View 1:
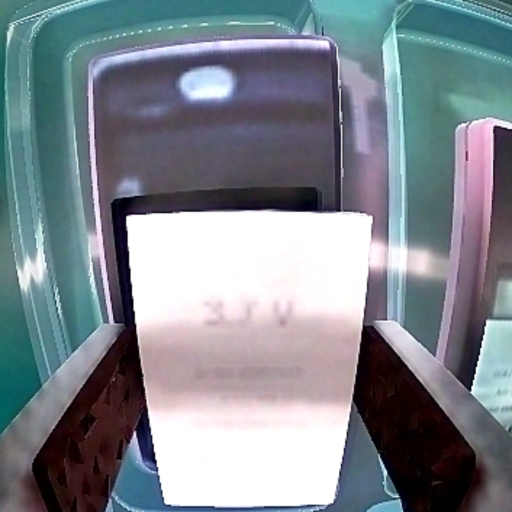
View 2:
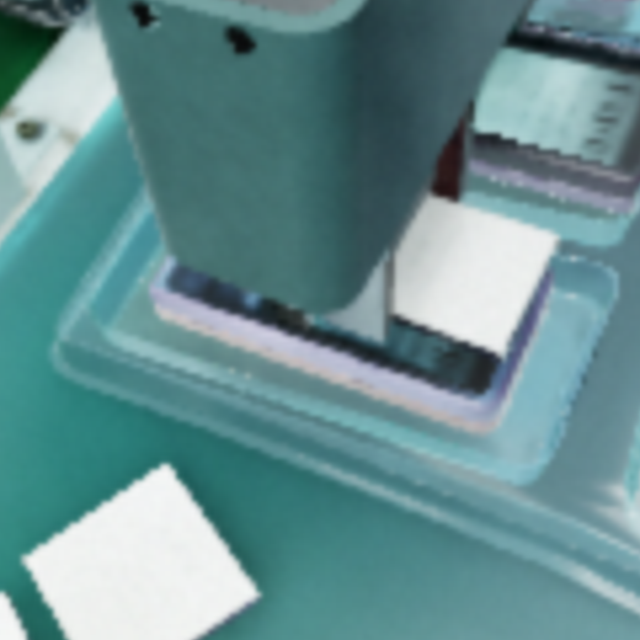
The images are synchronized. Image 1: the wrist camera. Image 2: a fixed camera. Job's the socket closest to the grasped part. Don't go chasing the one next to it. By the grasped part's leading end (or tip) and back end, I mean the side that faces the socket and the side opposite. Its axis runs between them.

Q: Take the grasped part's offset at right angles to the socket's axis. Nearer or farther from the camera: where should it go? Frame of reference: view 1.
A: nearer

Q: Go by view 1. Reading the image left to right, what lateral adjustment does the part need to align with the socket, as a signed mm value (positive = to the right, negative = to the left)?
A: -6.6 mm

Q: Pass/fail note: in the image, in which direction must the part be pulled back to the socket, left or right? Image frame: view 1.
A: Left

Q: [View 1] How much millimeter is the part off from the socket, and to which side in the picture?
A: 6.6 mm to the right

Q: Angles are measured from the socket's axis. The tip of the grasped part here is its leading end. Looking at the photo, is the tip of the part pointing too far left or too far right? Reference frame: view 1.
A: It's pointing too far left.

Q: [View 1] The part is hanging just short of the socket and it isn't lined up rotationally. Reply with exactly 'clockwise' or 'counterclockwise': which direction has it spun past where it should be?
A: clockwise

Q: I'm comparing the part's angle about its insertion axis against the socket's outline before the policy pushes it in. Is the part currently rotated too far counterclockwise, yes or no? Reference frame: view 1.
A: No.
